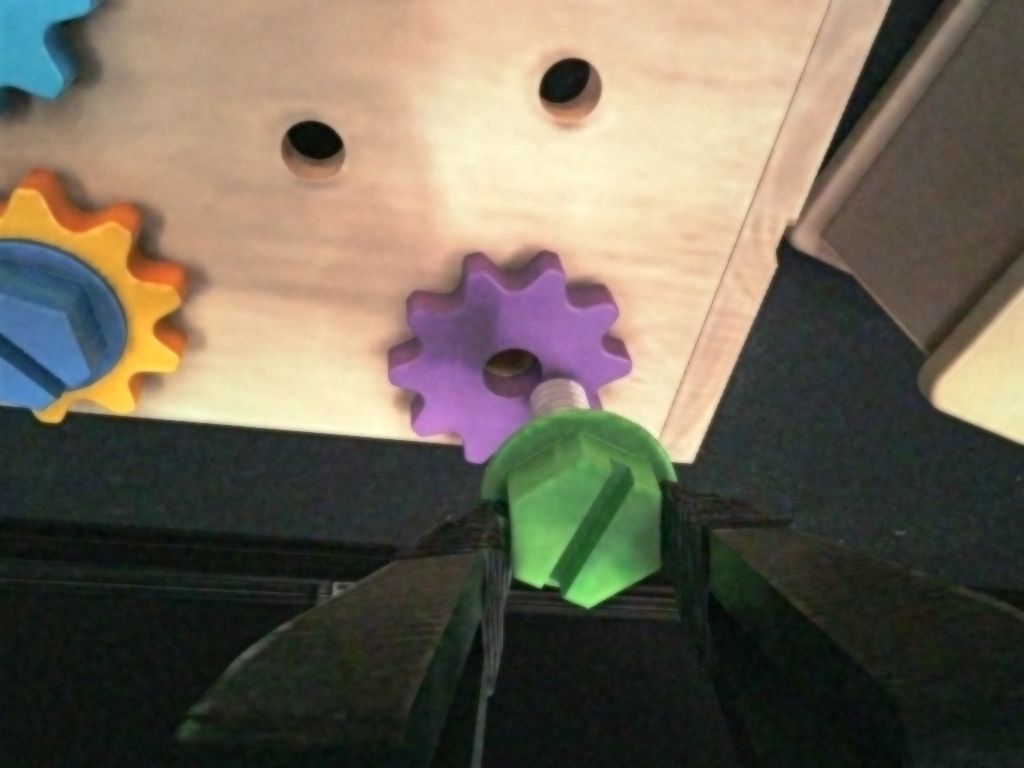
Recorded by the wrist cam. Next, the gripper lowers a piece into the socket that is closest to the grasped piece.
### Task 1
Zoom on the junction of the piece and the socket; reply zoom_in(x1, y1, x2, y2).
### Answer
zoom_in(390, 300, 680, 590)
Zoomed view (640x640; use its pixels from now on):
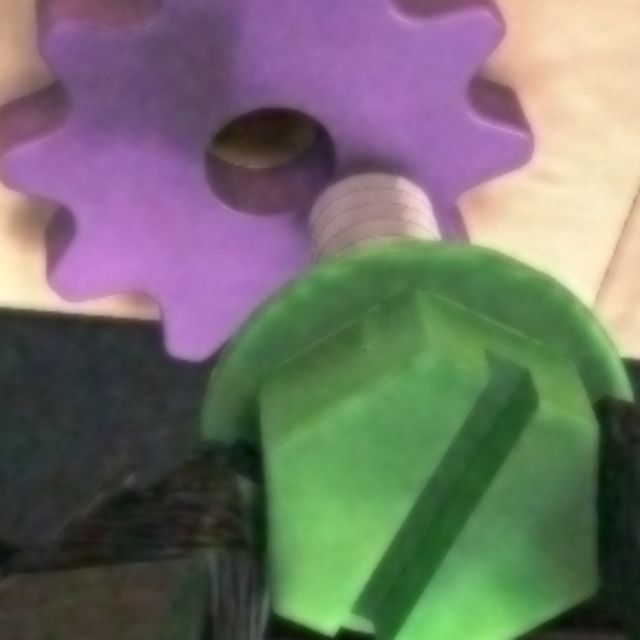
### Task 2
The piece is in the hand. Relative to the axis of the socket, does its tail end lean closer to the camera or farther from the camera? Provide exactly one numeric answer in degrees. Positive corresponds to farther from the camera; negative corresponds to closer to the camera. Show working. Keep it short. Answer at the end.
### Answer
Leading end at (376, 218)
50 mm back along its center line: (429, 461)
If it were straight, that would be at (481, 590)
The difference has a component of 119.3 px closer to the camera
At about 8.77 px/mm, that's 119.3 / 8.77 = 13.6 mm
Its tail end leans asin(13.6 / 50) = 16° that way, so its leading end points farther from the camera
Final answer: -16
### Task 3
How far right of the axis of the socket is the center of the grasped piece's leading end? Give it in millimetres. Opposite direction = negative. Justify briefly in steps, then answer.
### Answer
Leading end at (376, 218), socket at (270, 163)
Gap along the axis ≈ 2.4 mm
Pushed straight in, it lands at (372, 204)
Its miss has a component of 89.5 px right
Scale that way ≈ 9.91 px/mm
Offset = 89.5 / 9.91 = 9.0 mm
Final answer: 9.0
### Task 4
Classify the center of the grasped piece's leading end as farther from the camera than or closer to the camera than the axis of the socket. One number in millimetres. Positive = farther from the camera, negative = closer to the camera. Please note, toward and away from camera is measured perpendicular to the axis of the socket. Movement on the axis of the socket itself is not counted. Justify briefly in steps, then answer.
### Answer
Leading end at (376, 218), socket at (270, 163)
Gap along the axis ≈ 2.4 mm
Pushed straight in, it lands at (372, 204)
Its miss has a component of 64.3 px farther from the camera
Scale that way ≈ 7.93 px/mm
Offset = 64.3 / 7.93 = 8.1 mm
Final answer: 8.1
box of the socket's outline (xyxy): [204, 108, 335, 216]
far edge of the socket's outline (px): (284, 214)
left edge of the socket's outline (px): (206, 179)
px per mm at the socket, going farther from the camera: 8.1
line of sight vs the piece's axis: 22 degrees
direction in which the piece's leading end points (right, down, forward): [-0.03, -0.36, 0.93]
